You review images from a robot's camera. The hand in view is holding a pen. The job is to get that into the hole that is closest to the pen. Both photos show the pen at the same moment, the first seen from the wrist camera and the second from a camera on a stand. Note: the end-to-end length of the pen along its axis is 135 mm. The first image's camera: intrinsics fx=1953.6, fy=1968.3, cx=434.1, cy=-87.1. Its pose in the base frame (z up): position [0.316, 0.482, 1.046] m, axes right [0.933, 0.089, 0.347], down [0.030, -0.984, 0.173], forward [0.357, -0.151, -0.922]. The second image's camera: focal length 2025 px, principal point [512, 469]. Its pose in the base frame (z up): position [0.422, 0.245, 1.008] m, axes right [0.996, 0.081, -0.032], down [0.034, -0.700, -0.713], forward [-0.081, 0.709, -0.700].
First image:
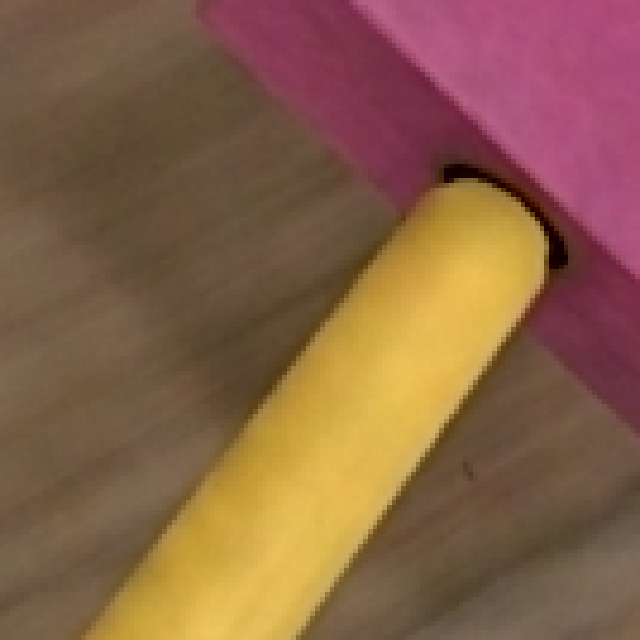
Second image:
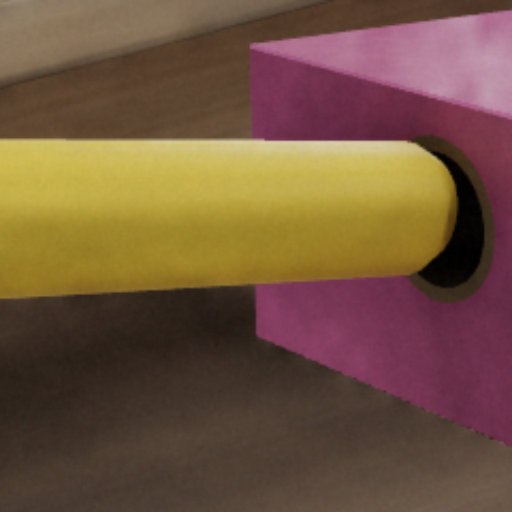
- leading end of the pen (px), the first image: [498, 219]
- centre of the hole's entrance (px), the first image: [504, 216]
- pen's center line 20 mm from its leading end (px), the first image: [386, 373]
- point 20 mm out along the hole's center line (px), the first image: [386, 372]
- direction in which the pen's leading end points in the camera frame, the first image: [0.55, -0.65, 0.53]
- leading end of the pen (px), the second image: [424, 206]
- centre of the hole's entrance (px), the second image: [437, 220]
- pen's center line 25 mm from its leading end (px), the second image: [235, 211]
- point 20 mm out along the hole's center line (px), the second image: [291, 251]
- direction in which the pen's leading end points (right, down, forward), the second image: [0.74, -0.11, 0.66]
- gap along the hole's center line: 1 mm
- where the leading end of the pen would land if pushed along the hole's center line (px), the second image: [432, 204]
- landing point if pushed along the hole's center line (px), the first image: [505, 209]
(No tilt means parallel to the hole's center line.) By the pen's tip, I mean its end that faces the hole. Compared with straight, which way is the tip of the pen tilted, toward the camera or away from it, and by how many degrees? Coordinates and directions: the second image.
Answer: Away from the camera, 2°
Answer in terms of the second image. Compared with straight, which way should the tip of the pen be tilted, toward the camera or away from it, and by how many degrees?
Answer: Toward the camera, 2°
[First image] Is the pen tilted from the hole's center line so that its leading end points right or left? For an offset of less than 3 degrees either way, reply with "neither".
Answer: neither
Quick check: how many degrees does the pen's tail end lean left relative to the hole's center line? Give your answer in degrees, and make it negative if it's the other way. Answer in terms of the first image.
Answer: -1
